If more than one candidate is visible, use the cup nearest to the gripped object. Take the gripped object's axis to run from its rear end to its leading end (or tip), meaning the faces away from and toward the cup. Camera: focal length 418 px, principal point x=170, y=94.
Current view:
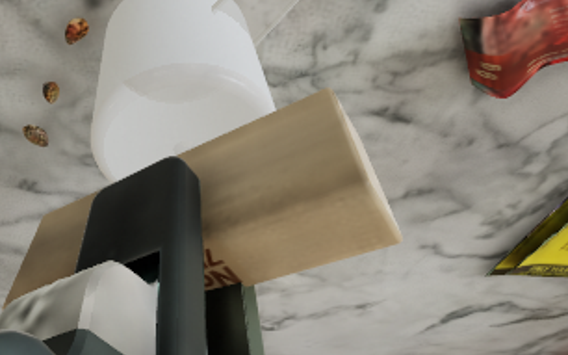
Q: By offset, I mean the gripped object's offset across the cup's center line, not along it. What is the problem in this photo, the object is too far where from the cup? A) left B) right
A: A

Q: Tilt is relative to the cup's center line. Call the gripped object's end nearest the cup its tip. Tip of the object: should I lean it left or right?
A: Left.

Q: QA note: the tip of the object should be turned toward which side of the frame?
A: Left

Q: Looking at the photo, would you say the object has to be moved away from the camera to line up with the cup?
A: No

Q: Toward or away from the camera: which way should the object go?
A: Toward the camera

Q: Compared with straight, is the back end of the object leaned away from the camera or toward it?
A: Toward the camera

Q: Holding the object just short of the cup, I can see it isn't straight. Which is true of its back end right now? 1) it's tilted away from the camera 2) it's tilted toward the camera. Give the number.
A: 2
